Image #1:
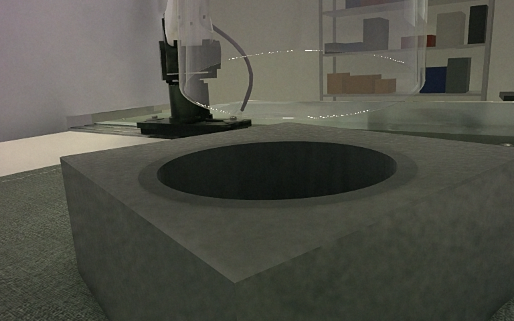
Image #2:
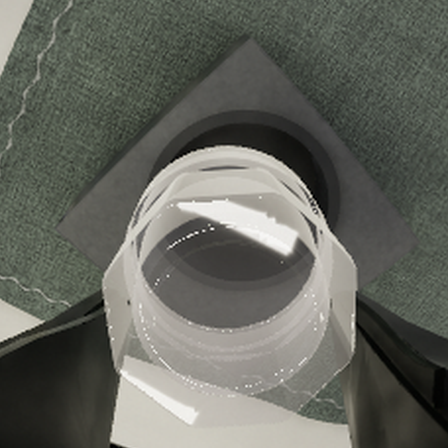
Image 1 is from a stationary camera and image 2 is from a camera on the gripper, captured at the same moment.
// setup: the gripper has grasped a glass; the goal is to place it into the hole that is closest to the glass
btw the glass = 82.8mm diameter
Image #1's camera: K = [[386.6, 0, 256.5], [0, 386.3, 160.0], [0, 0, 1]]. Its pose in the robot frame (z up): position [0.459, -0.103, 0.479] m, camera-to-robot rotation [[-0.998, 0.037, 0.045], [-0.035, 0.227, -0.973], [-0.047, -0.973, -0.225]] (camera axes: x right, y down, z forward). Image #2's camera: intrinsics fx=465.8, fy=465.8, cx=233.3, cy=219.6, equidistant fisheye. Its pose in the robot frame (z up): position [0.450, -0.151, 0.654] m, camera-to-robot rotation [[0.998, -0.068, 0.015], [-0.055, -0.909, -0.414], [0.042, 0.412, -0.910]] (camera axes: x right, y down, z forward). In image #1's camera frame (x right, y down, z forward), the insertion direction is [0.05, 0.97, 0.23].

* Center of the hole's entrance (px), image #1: [275, 162]
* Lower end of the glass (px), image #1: [298, 76]
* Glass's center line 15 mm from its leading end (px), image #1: [297, 32]
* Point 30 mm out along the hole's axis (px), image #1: [272, 78]
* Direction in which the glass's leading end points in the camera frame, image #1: [0.05, 0.88, 0.46]
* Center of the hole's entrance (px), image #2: [243, 207]
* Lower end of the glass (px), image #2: [227, 243]
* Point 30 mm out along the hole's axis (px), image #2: [248, 235]
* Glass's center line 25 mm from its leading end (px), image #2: [227, 257]
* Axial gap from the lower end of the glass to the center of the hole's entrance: 30.0 mm
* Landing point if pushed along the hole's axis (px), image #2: [225, 215]
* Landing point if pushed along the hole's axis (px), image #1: [299, 159]
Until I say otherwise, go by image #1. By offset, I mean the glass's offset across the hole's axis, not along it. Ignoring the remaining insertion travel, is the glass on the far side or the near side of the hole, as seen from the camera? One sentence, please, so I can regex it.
It is on the far side.
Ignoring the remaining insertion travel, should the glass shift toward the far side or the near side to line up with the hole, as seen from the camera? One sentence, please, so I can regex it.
It should shift toward the near side.
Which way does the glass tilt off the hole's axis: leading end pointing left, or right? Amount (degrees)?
0°
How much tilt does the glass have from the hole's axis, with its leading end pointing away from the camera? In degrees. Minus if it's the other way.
15
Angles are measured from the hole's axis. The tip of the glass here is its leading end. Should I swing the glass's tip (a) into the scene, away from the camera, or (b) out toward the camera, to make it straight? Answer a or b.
b
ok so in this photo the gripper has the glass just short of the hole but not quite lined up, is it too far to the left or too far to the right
too far to the right
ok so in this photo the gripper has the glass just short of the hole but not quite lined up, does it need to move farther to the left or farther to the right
farther to the left
